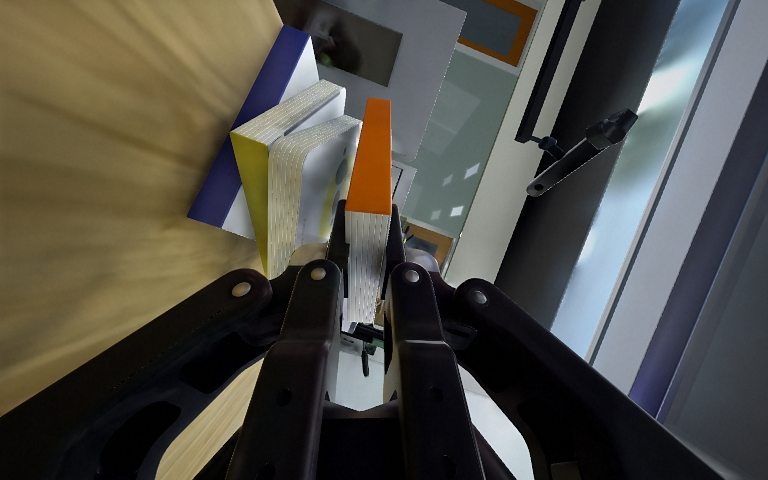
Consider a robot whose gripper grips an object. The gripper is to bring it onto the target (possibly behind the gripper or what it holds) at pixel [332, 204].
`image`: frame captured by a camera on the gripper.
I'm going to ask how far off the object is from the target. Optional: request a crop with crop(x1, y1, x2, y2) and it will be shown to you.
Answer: crop(90, 30, 540, 480)
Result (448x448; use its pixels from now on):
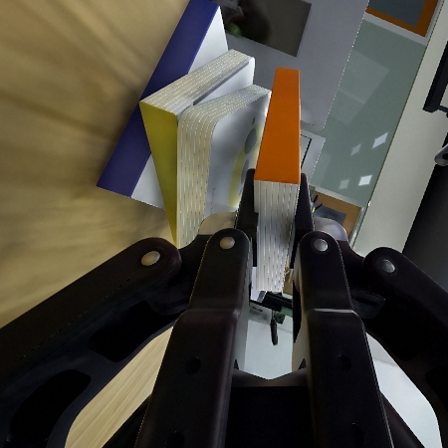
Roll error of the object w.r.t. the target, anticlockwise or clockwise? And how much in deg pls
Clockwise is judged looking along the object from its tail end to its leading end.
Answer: Anticlockwise, 12 deg
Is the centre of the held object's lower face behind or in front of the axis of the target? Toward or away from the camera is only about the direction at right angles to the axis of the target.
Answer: In front
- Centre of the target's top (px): (241, 174)
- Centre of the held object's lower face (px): (265, 180)
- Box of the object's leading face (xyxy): [248, 66, 274, 294]
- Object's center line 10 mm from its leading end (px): (282, 181)
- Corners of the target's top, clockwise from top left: (214, 124), (274, 89), (251, 191), (200, 279)
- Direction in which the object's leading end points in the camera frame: [-0.99, -0.08, -0.06]
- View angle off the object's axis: 86 deg
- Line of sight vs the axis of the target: 78 deg
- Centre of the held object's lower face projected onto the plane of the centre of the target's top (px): (237, 171)
